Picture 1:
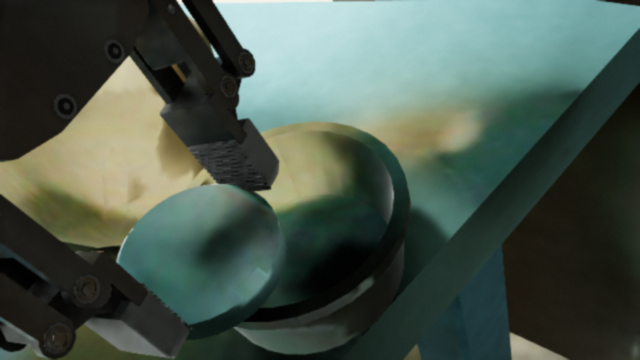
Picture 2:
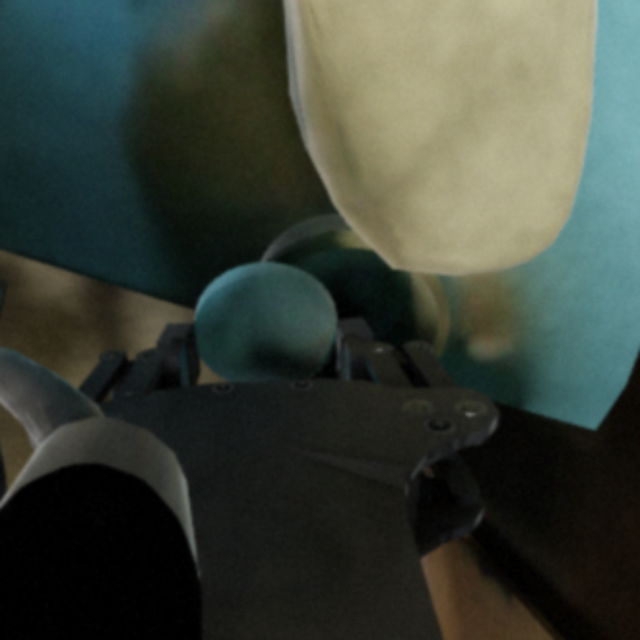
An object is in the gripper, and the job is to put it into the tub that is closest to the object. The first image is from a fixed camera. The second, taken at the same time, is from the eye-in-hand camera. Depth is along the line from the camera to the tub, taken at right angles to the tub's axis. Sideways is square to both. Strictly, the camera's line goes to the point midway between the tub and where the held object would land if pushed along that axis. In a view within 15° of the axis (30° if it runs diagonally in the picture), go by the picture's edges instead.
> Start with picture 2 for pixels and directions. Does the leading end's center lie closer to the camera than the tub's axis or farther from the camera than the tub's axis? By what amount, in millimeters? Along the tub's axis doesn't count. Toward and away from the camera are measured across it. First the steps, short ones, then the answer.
Picture 2: leading end at [265, 318], tub at [343, 334]
Picture 1: leading end at [208, 268], tub at [282, 209]
Let g be the gap along the axis, d the offset away from picture 2's camera, and s the offset to the right in picture 2
s ≈ -24.5 mm
In picture 2 it looks -8.8 mm out along the axis: 0.59 g + 0.8 d + 0.09 s = -8.8
In picture 1 it looks -5.3 mm out along the axis: 0.69 g - 0.47 d + 0.55 s = -5.3
Solving: g = 4.1 mm, d = -11.3 mm
Final answer: closer, 11.3 mm
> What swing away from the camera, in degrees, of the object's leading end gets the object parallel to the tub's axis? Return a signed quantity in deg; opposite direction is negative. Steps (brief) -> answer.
Leading end at [265, 318]
10 mm back along its center line: [266, 339]
If it were straight, that would be at [265, 337]
The difference has a component of 1.3 px farther from the camera
At about 2.71 px/mm, that's 1.3 / 2.71 = 0.5 mm
Its back end leans asin(0.5 / 10) = 3° that way, so its leading end points closer to the camera
Final answer: 3
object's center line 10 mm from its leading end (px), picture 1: [194, 246]
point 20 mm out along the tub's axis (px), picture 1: [259, 162]
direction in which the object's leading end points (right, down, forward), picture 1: [0.21, 0.66, 0.72]
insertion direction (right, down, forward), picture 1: [0.26, 0.66, 0.71]
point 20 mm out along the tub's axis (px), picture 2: [350, 373]
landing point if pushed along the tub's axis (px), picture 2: [266, 311]
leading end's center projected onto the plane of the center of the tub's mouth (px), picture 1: [214, 276]
